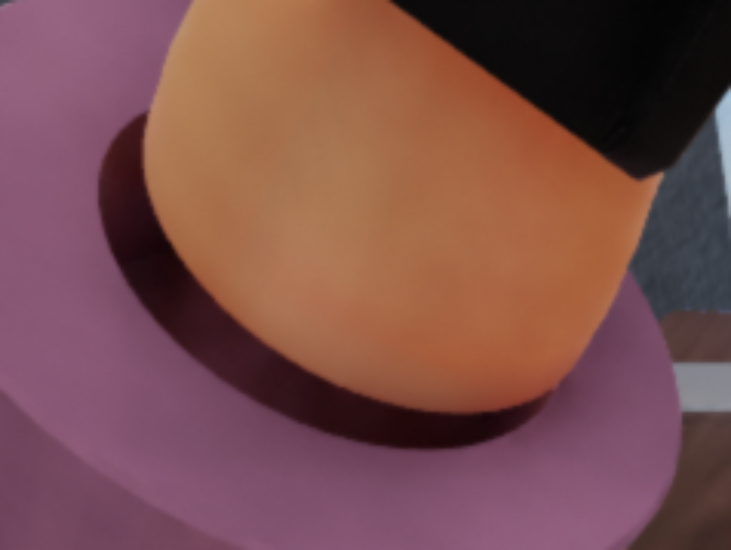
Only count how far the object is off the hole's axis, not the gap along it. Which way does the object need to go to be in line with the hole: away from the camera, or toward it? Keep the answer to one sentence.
It needs to go toward the camera.

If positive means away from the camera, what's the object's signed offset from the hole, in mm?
+2.0 mm

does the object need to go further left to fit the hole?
yes

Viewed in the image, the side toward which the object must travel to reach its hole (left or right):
Left

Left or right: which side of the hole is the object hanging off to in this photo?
right
